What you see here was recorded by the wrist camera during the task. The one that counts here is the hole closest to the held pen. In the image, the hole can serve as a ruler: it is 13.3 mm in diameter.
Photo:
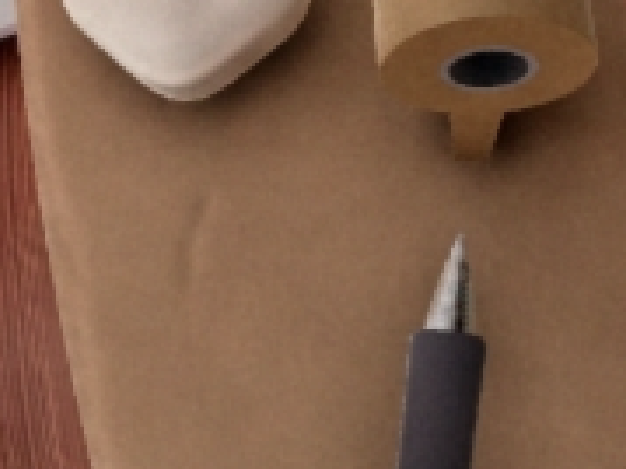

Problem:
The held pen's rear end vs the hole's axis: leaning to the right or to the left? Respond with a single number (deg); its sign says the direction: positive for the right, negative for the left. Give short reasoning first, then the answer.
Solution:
Leading end at [460, 233]
30 mm back along its center line: [439, 423]
If it were straight, that would be at [475, 424]
The difference has a component of 37.1 px to the left
At about 6.57 px/mm, that's 37.1 / 6.57 = 5.6 mm
Its rear end leans asin(5.6 / 30) = 11° that way, so its leading end points to the right
=> -11

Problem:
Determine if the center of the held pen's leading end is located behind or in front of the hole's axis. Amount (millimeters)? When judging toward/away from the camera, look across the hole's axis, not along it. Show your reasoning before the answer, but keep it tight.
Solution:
Leading end at [460, 233], hole at [488, 70]
Gap along the axis ≈ 29.2 mm
Pushed straight in, it lands at [446, 69]
Its miss has a component of 4.2 px toward the viewer
Scale that way ≈ 2.74 px/mm
Offset = 4.2 / 2.74 = 1.5 mm
=> In front, 1.5 mm

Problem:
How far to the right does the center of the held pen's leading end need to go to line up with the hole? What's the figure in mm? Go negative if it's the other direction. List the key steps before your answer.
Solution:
Leading end at [460, 233], hole at [488, 70]
Gap along the axis ≈ 29.2 mm
Pushed straight in, it lands at [446, 69]
Its miss has a component of 42.0 px to the left
Scale that way ≈ 6.16 px/mm
Offset = 42.0 / 6.16 = 6.8 mm
=> 6.8
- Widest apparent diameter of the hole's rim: 81 px
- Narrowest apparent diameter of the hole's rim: 36 px
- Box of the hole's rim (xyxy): [448, 51, 529, 87]
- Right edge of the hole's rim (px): [529, 67]
